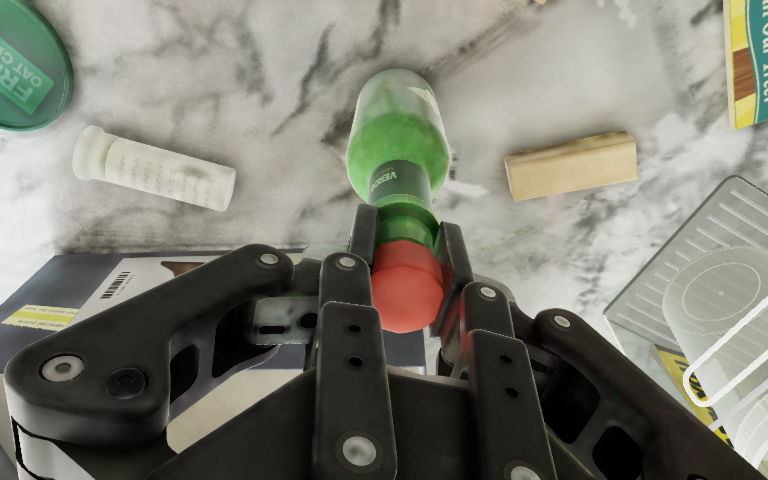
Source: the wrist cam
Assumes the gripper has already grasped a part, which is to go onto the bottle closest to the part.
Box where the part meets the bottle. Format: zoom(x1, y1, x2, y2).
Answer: zoom(330, 180, 460, 310)
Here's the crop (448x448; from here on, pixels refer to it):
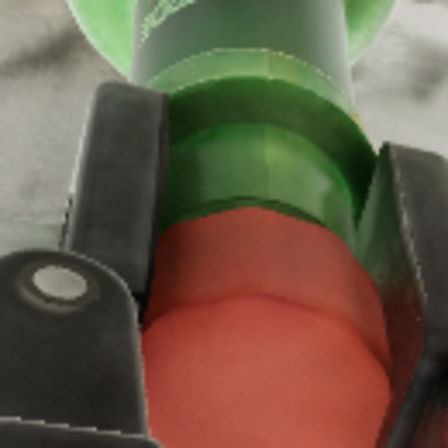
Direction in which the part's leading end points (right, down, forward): [0.01, -0.45, 0.89]
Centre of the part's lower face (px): (246, 324)
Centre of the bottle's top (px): (244, 293)
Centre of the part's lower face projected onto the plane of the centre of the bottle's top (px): (246, 297)
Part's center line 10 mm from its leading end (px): (249, 386)
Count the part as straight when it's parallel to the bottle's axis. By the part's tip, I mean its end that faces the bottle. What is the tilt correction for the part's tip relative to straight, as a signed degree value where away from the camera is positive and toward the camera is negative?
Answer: -4.2°
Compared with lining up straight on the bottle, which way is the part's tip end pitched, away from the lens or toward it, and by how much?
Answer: Away from the lens, 4.2°
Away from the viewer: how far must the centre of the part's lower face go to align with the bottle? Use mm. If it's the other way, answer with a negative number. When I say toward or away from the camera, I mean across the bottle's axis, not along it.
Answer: -0.4
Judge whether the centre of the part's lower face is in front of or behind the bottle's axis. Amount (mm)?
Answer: 0.4 mm behind
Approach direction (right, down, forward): [0.02, -0.52, 0.86]
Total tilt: 4.3 degrees
